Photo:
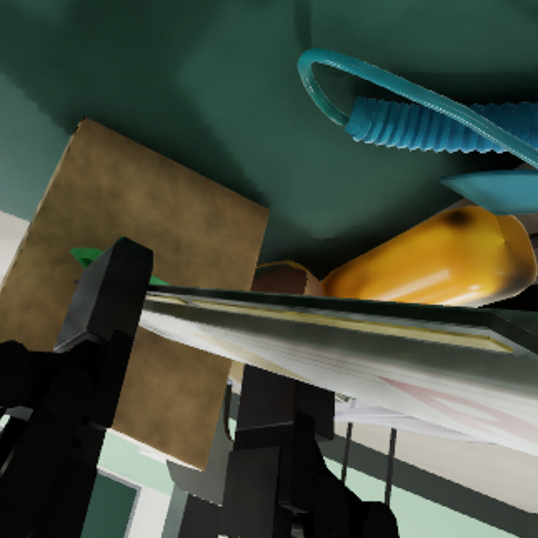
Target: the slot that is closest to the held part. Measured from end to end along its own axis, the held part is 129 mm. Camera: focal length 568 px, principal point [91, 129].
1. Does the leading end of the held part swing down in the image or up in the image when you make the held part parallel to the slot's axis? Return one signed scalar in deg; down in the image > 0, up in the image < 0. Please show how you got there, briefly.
Leading end at [122, 304]
50 mm back along its center line: [194, 319]
If it were straight, that would be at [200, 274]
The difference has a component of 38.6 px down in the image
At about 5.27 px/mm, that's 38.6 / 5.27 = 7.3 mm
Its rear end leans asin(7.3 / 50) = 8° that way, so its leading end points up in the image
Final answer: 8

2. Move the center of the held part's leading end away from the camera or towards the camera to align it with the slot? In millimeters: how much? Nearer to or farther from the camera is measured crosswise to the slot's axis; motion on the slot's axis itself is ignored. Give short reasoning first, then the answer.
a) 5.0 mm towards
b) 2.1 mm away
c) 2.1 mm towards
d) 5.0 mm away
Leading end at [122, 304], slot at [124, 275]
Gap along the axis ≈ 2.5 mm
Pushed straight in, it lands at [119, 305]
Its miss has a component of 16.5 px towards the camera
Scale that way ≈ 3.27 px/mm
Offset = 16.5 / 3.27 = 5.0 mm
Final answer: d

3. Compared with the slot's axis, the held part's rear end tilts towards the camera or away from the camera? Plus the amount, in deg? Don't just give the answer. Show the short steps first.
Leading end at [122, 304]
50 mm back along its center line: [194, 319]
If it were straight, that would be at [200, 274]
The difference has a component of 23.0 px towards the camera
At about 4.47 px/mm, that's 23.0 / 4.47 = 5.1 mm
Its rear end leans asin(5.1 / 50) = 6° that way, so its leading end points away from the camera
Final answer: 6 degrees towards

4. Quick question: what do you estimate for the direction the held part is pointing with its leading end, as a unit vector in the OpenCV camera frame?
[-0.23, 0.23, 0.94]
